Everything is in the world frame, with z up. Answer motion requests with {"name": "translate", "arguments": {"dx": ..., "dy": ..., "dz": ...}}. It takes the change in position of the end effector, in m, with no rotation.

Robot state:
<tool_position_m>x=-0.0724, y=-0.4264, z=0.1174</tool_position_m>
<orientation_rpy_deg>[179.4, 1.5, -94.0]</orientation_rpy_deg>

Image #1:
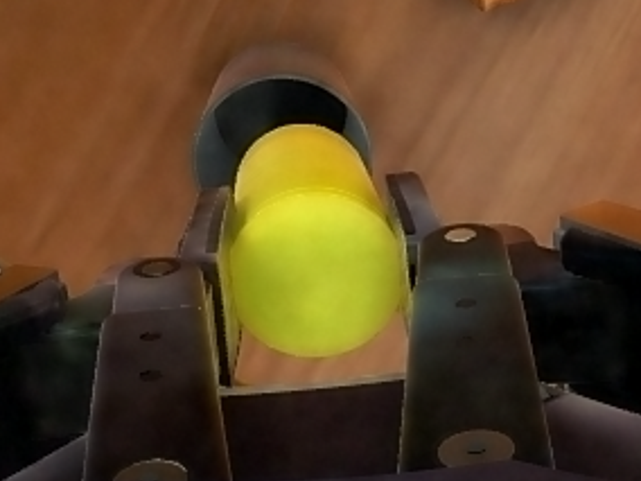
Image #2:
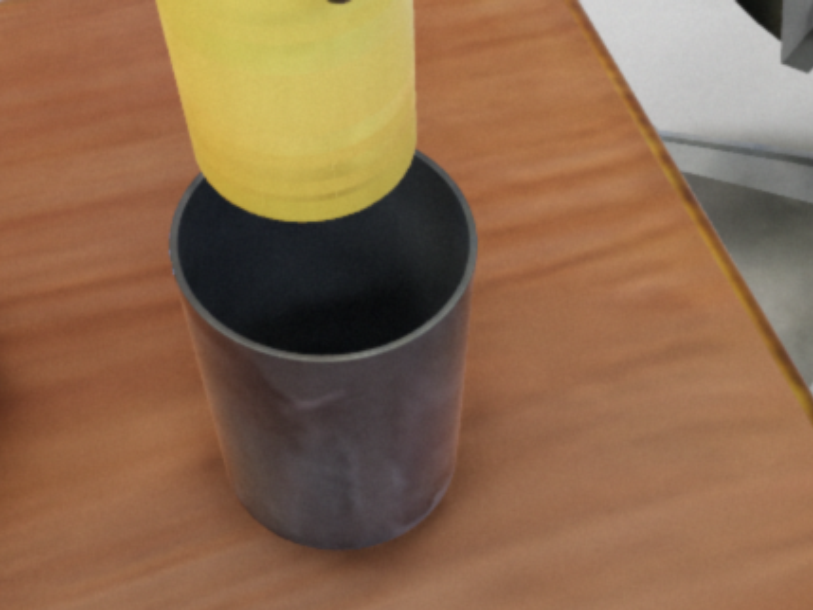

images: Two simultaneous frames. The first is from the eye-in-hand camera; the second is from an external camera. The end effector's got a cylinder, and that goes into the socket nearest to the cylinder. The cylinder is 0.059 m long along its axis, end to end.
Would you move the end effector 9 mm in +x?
{"name": "translate", "arguments": {"dx": 0.0090, "dy": 0.0000, "dz": 0.0000}}
